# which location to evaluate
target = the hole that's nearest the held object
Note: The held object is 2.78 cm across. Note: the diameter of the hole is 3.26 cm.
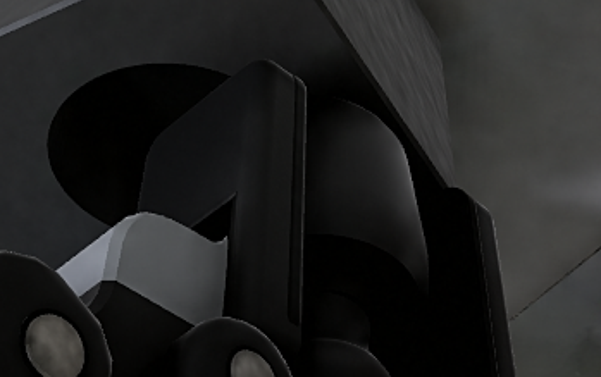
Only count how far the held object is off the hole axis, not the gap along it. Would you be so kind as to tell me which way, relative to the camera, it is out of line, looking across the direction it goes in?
Toward the camera
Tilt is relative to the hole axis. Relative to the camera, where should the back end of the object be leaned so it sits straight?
Away from the camera
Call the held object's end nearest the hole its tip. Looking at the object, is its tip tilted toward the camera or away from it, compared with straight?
away
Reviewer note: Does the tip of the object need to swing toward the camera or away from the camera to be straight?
The tip needs to swing 5° toward the camera.
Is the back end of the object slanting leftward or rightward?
It slants rightward.
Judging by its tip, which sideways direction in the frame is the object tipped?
Left
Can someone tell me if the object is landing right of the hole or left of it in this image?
It's landing right of it.
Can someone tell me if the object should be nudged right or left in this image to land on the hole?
It should be nudged left.
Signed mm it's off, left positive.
-16 mm
